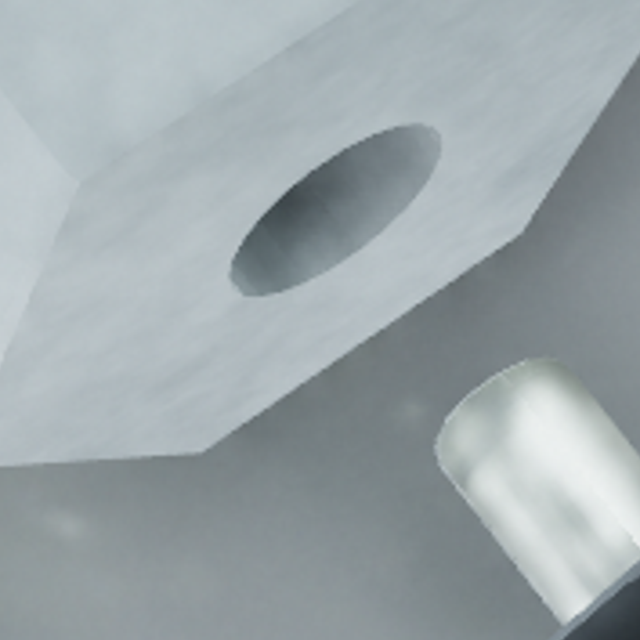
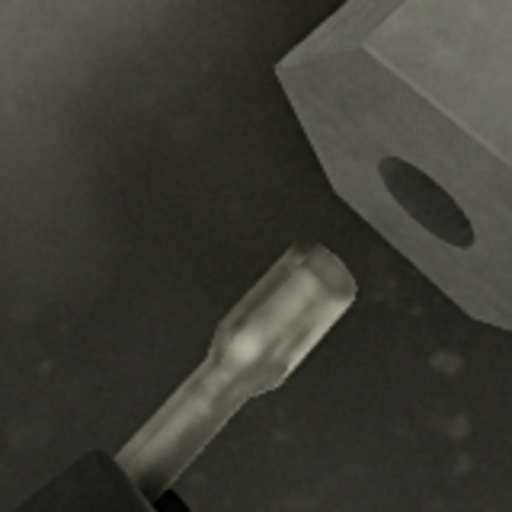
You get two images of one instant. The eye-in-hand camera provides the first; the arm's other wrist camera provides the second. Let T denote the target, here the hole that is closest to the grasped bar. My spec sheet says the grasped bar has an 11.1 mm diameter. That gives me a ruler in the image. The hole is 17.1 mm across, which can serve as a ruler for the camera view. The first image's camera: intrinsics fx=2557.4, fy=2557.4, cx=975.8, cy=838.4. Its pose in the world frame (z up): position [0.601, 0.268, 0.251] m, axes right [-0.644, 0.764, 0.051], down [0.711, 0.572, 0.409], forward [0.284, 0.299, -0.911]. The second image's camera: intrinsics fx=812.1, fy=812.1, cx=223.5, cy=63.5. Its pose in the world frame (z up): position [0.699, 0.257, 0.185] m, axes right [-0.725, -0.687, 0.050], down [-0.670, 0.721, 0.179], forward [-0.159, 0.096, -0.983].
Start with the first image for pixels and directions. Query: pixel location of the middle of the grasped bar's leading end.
(493, 402)
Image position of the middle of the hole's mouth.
(337, 211)
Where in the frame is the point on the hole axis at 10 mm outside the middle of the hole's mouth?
(430, 329)
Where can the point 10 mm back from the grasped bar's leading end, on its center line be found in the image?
(582, 515)
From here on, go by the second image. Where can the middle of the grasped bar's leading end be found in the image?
(330, 264)
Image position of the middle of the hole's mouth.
(424, 202)
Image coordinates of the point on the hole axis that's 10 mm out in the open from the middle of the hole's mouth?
(377, 251)
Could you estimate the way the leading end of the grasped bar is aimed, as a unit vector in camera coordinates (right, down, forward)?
[0.69, -0.63, 0.35]
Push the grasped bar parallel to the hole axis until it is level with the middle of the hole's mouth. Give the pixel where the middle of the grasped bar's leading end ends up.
(400, 192)
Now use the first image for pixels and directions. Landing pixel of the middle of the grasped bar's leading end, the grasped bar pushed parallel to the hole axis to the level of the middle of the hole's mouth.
(357, 230)
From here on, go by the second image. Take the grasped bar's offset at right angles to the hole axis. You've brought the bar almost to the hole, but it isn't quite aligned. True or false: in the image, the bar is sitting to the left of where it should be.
True
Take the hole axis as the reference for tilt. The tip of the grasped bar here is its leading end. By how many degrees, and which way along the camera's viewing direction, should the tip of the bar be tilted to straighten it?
3° toward the camera
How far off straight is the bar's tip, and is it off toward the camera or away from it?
3°, away from the camera
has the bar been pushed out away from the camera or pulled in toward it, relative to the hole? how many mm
pushed out away from the camera, 4.0 mm
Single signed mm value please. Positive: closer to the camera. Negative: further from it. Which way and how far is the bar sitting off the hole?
-4.0
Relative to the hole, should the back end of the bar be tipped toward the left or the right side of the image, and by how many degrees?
Toward the left side, 2 degrees
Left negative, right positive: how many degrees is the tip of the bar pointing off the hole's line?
-2°
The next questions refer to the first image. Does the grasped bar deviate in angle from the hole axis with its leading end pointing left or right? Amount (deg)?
0°
